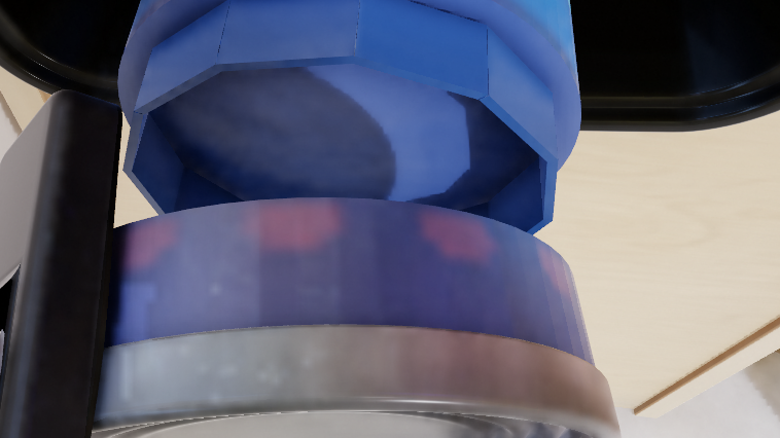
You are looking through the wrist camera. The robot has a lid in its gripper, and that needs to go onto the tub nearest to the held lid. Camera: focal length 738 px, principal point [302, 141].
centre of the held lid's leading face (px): [300, 320]
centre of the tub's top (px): [334, 196]
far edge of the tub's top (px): [322, 279]
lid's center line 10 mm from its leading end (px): [302, 394]
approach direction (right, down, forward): [0.12, -0.83, 0.54]
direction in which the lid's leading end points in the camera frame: [-0.03, -0.84, 0.53]
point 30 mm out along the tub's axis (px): [311, 394]
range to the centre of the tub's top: 11.4 cm
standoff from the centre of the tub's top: 20.3 mm
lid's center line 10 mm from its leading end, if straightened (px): [291, 393]
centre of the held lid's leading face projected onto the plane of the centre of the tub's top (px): [316, 193]

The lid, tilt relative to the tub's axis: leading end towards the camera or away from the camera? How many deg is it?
0.5 degrees towards

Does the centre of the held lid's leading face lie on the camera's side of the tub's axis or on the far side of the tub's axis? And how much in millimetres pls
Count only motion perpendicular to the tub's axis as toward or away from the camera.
0.3 mm to the camera's side

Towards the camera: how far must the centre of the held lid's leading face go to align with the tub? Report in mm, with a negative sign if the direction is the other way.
-0.3

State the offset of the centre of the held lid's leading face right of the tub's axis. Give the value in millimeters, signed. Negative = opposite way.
-2.7

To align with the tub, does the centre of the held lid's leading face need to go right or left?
right
